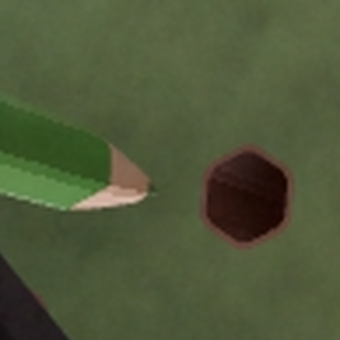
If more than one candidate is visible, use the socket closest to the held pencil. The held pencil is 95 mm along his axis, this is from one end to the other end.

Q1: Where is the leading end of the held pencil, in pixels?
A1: (155, 192)
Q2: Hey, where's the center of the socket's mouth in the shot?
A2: (246, 196)
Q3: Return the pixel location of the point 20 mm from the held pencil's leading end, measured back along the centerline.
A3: (70, 164)
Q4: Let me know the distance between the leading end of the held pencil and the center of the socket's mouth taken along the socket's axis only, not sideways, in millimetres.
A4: 6.9
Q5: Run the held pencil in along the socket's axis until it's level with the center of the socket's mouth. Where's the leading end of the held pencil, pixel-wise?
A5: (182, 200)
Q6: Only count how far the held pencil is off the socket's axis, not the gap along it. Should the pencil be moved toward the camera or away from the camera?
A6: toward the camera
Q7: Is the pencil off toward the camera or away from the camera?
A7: away from the camera
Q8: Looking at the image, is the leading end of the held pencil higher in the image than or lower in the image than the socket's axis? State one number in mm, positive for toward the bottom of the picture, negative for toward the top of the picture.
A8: 2.4
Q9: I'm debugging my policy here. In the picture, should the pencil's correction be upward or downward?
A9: Upward
